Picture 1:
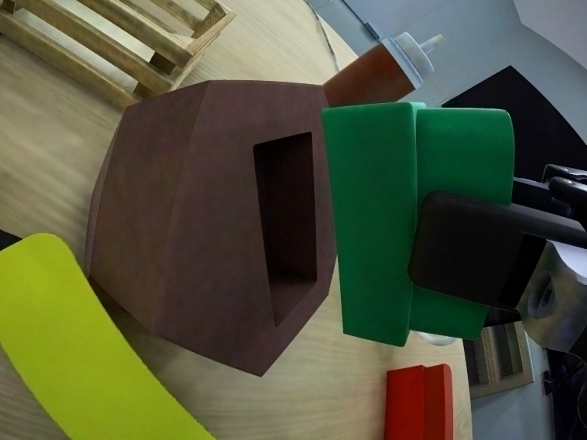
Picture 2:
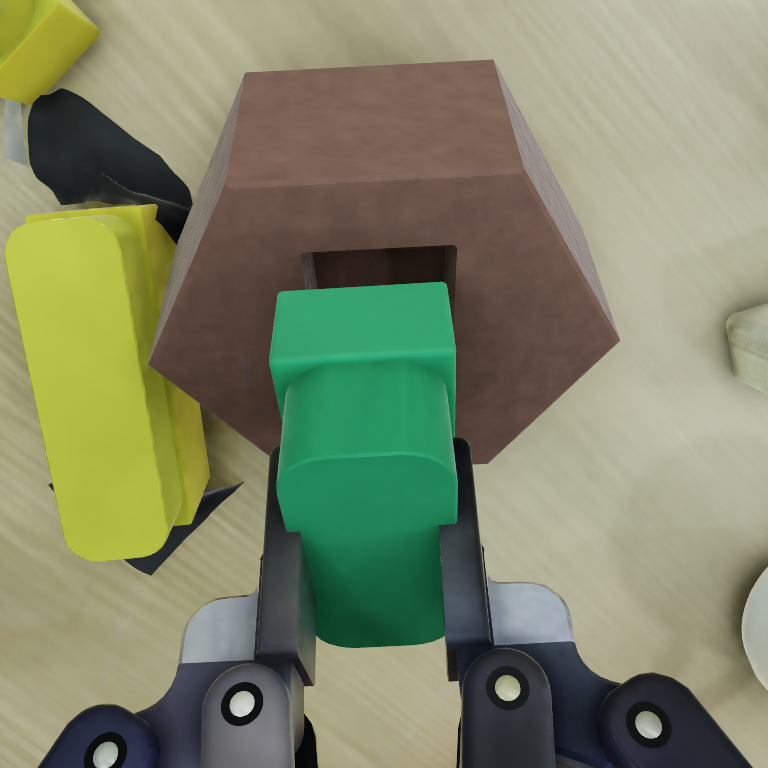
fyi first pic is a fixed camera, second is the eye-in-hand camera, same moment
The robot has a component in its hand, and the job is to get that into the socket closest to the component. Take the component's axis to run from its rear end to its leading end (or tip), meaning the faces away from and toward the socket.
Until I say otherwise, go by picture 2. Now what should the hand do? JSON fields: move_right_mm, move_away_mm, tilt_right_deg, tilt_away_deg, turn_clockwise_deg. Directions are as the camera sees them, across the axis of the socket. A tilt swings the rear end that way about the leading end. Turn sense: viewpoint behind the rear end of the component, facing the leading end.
{"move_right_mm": 2.9, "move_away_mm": 9.8, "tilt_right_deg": 1, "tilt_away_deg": 5, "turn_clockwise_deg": 1}
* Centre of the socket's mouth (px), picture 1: (293, 231)
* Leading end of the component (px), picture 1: (358, 219)
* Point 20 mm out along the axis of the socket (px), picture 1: (347, 242)
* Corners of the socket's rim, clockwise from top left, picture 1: (252, 145), (311, 131), (317, 281), (275, 328)
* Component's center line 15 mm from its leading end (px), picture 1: (409, 223)
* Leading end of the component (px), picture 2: (373, 406)
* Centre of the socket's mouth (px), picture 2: (383, 354)
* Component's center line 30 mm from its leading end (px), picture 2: (375, 524)
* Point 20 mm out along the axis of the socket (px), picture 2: (387, 419)
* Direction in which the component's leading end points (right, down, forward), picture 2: [-0.02, -0.70, 0.72]
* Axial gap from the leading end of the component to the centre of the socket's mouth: 24 mm
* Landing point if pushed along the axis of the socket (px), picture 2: (370, 326)
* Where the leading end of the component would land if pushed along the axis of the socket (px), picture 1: (286, 207)
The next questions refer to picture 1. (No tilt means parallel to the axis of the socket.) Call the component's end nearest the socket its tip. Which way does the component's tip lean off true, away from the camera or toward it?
Away
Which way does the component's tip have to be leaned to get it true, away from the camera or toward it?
Toward
